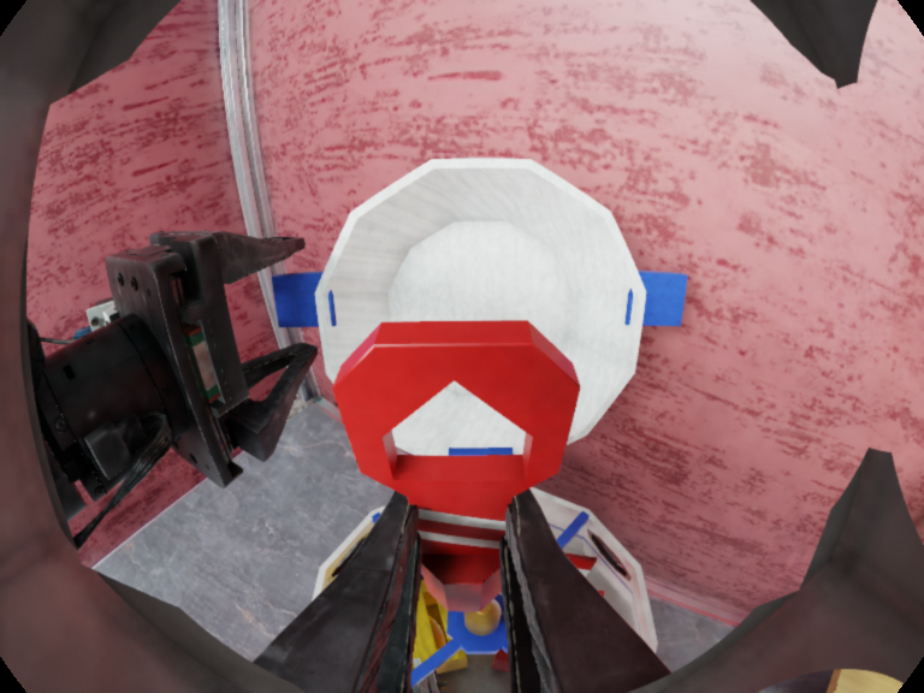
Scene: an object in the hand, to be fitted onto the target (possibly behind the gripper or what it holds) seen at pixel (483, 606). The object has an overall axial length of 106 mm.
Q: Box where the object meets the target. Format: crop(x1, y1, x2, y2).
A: crop(390, 530, 520, 660)
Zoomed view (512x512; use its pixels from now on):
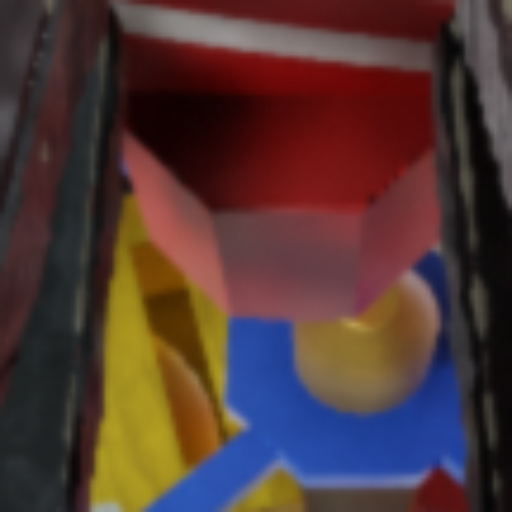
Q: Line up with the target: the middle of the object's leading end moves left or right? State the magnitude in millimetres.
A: 8 mm right
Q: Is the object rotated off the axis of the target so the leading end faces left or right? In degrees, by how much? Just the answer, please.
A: 0°
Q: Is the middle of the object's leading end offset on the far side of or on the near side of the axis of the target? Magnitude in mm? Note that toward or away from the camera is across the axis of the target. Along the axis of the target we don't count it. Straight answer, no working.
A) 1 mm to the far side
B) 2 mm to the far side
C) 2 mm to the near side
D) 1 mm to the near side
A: A
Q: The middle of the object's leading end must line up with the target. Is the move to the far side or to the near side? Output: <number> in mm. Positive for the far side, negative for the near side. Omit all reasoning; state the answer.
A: -1
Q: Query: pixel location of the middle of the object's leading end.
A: (295, 191)
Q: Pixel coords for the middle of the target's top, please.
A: (368, 300)
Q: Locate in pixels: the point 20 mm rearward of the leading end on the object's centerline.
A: (291, 112)
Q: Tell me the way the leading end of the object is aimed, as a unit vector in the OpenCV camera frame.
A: [0.02, 0.81, 0.58]
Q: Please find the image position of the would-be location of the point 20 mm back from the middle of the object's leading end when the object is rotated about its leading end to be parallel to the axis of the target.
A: (291, 111)
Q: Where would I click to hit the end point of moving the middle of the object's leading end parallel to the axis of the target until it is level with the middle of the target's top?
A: (299, 292)
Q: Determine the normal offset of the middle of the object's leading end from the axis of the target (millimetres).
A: 8
